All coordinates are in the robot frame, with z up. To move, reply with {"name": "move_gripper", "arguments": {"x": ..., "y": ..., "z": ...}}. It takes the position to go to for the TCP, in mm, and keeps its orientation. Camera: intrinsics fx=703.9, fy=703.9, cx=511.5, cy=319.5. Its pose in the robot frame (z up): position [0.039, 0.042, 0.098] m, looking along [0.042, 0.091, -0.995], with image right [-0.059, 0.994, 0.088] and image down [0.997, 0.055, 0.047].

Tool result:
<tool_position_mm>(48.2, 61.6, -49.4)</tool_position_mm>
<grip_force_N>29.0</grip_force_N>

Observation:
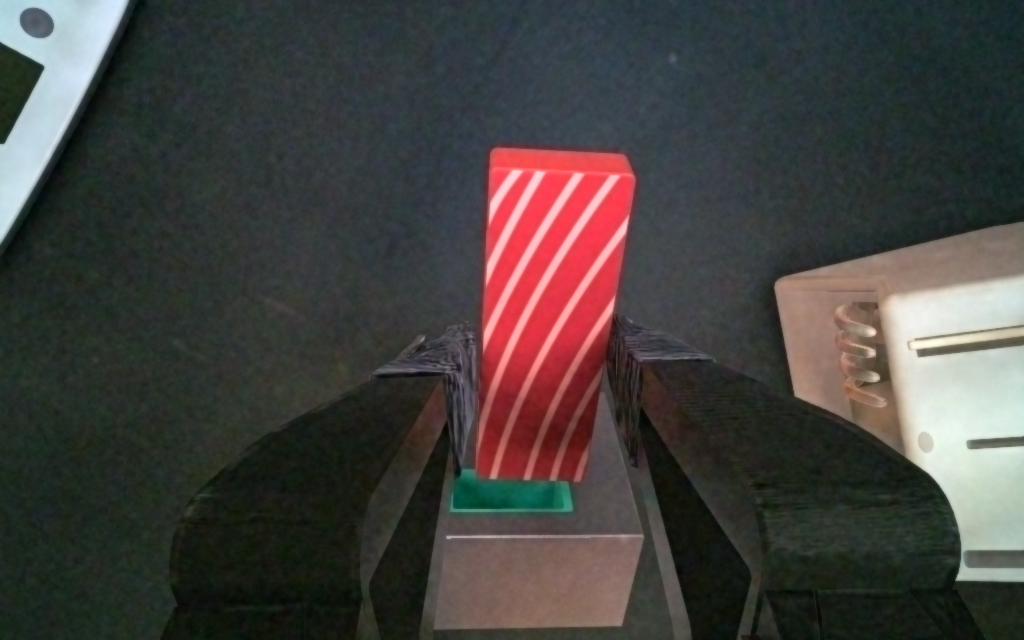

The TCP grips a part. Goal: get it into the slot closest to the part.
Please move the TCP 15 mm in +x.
{"name": "move_gripper", "arguments": {"x": 63.2, "y": 61.6, "z": -49.4}}

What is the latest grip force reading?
29.0 N
